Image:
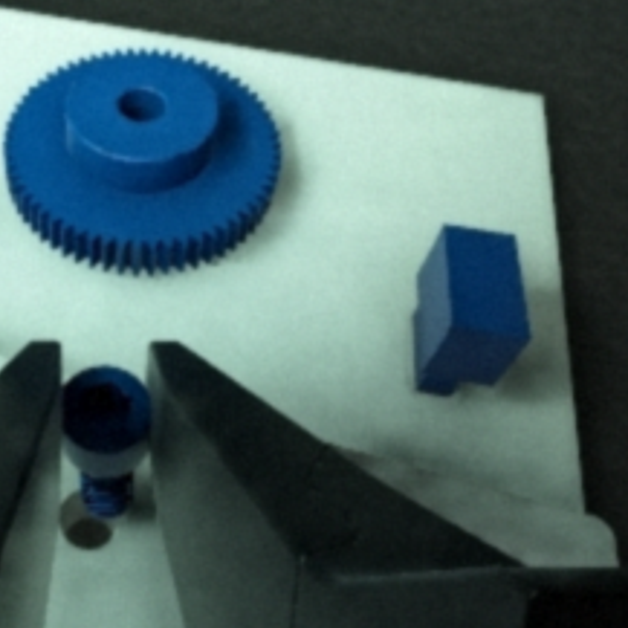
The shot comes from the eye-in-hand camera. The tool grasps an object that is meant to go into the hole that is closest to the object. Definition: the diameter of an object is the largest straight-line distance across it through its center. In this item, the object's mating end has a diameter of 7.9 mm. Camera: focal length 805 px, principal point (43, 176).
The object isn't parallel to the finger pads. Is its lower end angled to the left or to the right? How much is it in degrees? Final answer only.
4 degrees right

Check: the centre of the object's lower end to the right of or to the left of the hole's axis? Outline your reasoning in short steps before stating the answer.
Lower end at (107, 492), hole at (88, 518)
Gap along the axis ≈ 4.1 mm
Pushed straight in, it lands at (106, 502)
Its miss has a component of 18.6 px to the right
Scale that way ≈ 6.42 px/mm
Offset = 18.6 / 6.42 = 2.9 mm
Answer: right

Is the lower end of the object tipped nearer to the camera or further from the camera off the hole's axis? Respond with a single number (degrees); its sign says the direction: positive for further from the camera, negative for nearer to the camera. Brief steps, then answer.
If it were straight, the object would be seen about 20° from end-on
It's seen about 22° from end-on
Its tail end leans 22 - 20 = 2° further from the camera, so its lower end points nearer to the camera
Answer: -2

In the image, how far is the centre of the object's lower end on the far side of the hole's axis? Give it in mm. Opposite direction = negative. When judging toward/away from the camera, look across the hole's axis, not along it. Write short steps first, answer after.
Lower end at (107, 492), hole at (88, 518)
Gap along the axis ≈ 4.1 mm
Pushed straight in, it lands at (106, 502)
Its miss has a component of 16.1 px further from the camera
Scale that way ≈ 6.57 px/mm
Offset = 16.1 / 6.57 = 2.5 mm
Answer: 2.5

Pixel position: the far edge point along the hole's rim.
(88, 488)

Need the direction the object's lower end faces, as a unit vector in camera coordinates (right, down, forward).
[0.07, 0.68, 0.73]
